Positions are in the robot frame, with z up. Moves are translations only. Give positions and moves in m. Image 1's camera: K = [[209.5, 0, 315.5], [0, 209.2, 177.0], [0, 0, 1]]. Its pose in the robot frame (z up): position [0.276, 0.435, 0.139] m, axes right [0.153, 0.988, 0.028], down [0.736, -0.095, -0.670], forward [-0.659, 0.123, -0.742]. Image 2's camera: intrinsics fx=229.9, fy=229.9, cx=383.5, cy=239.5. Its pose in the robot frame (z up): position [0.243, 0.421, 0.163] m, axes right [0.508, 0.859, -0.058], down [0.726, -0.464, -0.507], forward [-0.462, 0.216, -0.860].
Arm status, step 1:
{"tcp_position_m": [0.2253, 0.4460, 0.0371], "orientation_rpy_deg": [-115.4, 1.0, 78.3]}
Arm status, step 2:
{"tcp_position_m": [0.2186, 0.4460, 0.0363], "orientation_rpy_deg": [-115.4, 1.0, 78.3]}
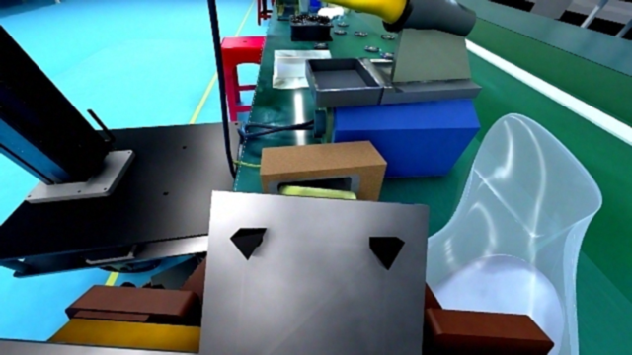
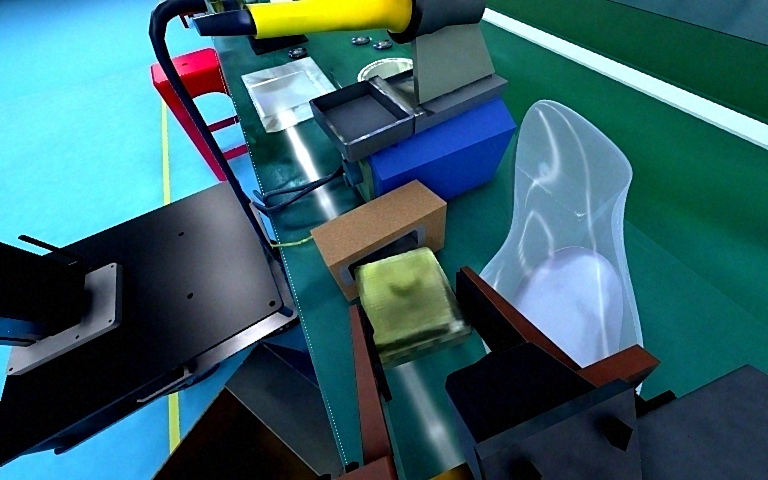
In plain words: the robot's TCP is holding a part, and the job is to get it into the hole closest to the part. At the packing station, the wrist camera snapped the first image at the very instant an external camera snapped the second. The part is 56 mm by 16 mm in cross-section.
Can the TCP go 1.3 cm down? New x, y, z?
[0.2186, 0.4460, 0.0233]

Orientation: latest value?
[-115.4, 1.0, 78.3]

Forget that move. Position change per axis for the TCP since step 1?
[-0.0067, 0.0000, -0.0008]

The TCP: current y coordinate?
0.4460
